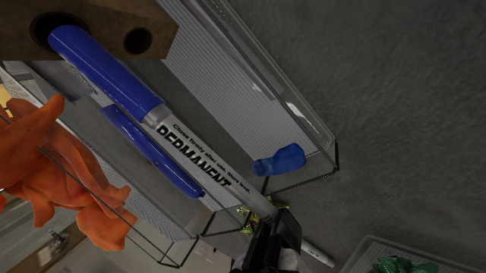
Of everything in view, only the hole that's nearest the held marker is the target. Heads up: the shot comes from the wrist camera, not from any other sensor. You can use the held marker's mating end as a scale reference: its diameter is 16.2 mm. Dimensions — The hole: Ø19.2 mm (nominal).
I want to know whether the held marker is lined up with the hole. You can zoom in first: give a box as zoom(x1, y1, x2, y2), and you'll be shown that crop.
zoom(10, 0, 200, 190)
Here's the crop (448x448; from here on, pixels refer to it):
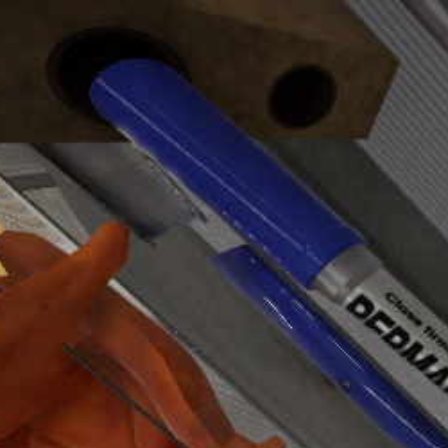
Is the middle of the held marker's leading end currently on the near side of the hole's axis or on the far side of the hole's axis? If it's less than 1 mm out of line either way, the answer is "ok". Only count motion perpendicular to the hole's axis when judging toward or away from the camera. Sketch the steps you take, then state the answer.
Leading end at (138, 91), hole at (128, 82)
Gap along the axis ≈ 4.7 mm
Pushed straight in, it lands at (118, 73)
Its miss has a component of 13.1 px to the near side
Scale that way ≈ 5.93 px/mm
Offset = 13.1 / 5.93 = 2.2 mm
Answer: Near side
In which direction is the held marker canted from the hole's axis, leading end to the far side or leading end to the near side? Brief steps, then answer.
Leading end at (138, 91)
50 mm back along its center line: (348, 274)
If it were straight, that would be at (333, 273)
The difference has a component of 13.1 px to the far side
At about 1.75 px/mm, that's 13.1 / 1.75 = 7.5 mm
Its tail end leans asin(7.5 / 50) = 9° that way, so its leading end points to the near side
Answer: Near side
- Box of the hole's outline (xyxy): [57, 33, 185, 122]
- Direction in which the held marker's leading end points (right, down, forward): [-0.68, -0.69, -0.26]
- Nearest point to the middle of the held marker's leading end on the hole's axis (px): (147, 99)
